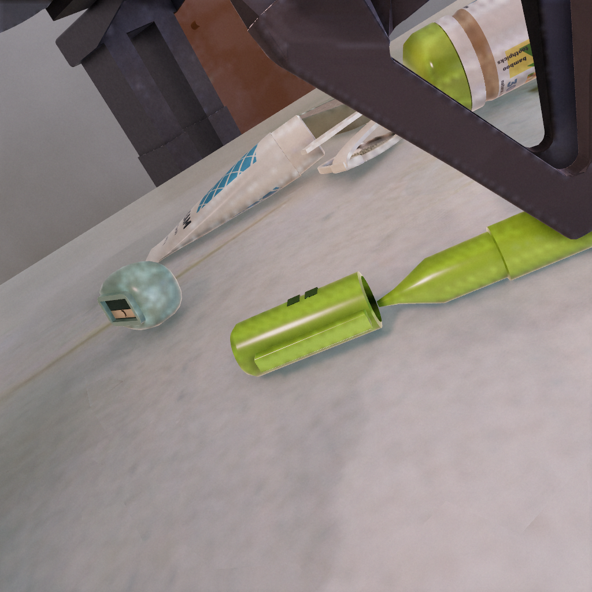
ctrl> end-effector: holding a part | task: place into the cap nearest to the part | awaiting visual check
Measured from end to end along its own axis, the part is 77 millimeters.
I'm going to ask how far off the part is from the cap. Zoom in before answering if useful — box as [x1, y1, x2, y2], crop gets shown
[350, 200, 530, 380]
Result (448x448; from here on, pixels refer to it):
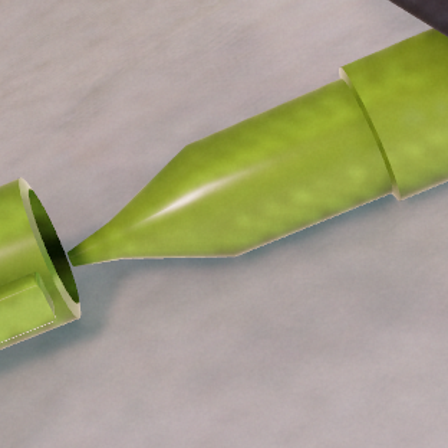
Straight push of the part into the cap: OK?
Yes. It's lined up and straight, so guide it straight in.
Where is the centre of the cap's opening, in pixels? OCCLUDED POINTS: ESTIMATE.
[53, 246]
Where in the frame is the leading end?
[70, 259]
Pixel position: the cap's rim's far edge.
[60, 243]
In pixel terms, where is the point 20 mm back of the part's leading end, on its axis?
[259, 180]
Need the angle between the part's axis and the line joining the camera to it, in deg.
83
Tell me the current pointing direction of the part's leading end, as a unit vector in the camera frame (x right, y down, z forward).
[-0.89, 0.39, 0.25]
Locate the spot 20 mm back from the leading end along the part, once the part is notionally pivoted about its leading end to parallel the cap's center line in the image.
[259, 181]
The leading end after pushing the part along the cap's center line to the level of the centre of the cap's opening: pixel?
[61, 263]
